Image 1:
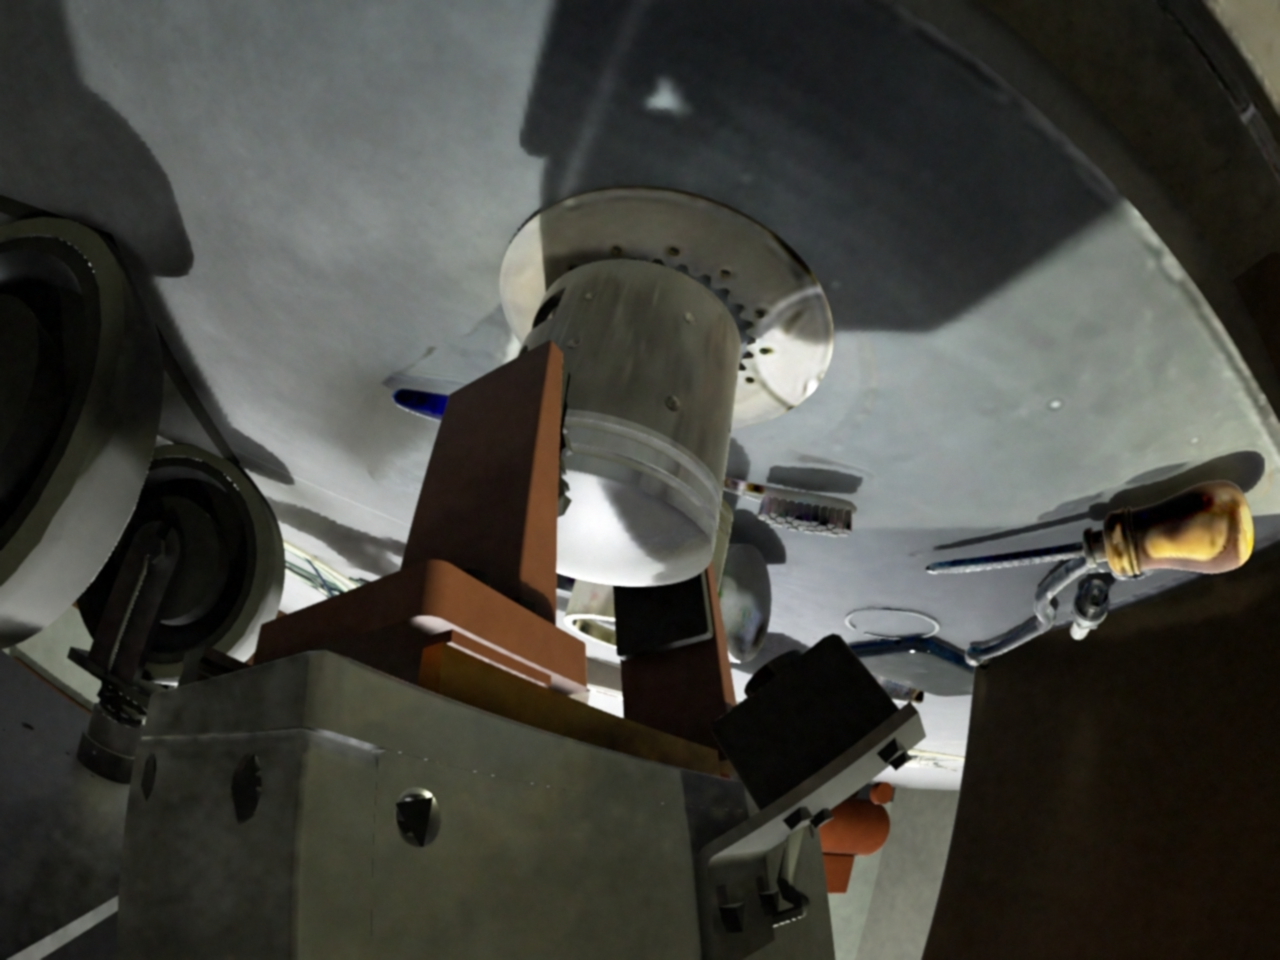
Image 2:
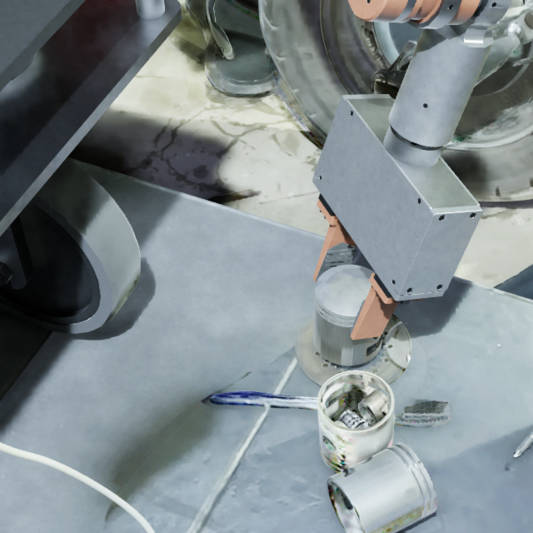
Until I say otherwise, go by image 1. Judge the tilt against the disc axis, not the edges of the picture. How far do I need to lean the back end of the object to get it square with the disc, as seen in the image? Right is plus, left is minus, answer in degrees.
-2°

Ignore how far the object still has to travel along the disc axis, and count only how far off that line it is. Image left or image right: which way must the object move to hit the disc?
Image right

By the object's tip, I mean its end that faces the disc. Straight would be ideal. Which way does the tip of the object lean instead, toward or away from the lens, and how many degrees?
Away from the lens, 3°

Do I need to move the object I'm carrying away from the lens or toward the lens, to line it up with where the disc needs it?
I need to move it away from the lens.
